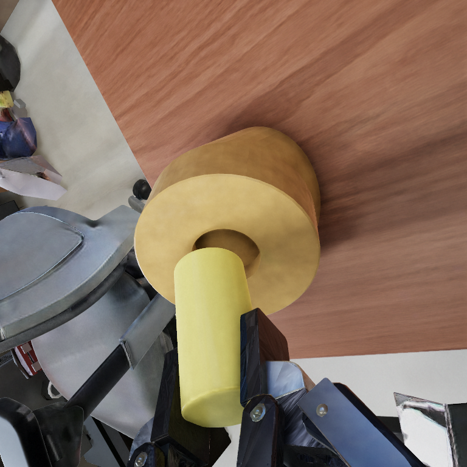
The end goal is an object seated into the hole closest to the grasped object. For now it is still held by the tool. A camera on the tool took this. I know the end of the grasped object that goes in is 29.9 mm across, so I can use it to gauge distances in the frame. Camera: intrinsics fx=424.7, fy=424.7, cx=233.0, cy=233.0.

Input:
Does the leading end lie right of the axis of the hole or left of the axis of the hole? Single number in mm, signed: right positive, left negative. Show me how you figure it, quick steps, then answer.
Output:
Leading end at (209, 270), hole at (225, 257)
Gap along the axis ≈ 10.1 mm
Pushed straight in, it lands at (211, 255)
Its miss has a component of 14.1 px left
Scale that way ≈ 2.24 px/mm
Offset = 14.1 / 2.24 = 6.3 mm
=> -6.3
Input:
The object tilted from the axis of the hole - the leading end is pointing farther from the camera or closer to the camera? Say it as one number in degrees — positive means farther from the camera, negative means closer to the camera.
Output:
-7
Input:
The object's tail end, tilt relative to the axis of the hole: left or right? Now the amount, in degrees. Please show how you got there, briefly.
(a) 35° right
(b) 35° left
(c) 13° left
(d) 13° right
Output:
Leading end at (209, 270)
50 mm back along its center line: (223, 380)
If it were straight, that would be at (190, 369)
The difference has a component of 34.2 px right
At about 2.95 px/mm, that's 34.2 / 2.95 = 11.6 mm
Its tail end leans asin(11.6 / 50) = 13° that way, so its leading end points left
=> d
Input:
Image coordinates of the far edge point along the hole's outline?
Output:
(221, 282)
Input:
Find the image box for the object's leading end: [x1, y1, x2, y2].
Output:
[173, 246, 243, 292]
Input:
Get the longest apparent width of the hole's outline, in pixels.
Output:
69
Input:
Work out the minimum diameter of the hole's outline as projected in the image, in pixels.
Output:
53
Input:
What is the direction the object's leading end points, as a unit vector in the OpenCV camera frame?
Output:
[-0.14, -0.70, 0.70]
